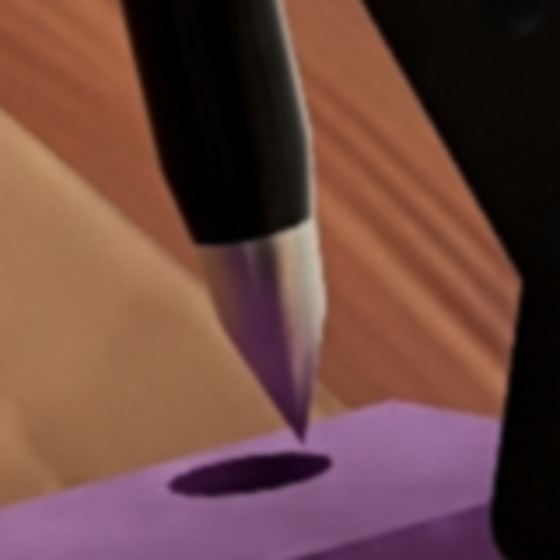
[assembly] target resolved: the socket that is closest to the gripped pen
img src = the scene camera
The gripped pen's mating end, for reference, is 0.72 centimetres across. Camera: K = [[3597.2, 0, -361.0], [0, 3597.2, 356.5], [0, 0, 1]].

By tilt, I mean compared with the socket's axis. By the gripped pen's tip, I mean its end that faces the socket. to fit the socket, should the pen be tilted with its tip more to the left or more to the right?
left
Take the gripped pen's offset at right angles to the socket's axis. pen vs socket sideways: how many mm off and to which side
4 mm, right
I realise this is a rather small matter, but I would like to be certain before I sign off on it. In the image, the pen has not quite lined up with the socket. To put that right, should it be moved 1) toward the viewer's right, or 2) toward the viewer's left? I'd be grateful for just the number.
2
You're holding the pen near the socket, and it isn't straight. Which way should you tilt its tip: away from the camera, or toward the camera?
toward
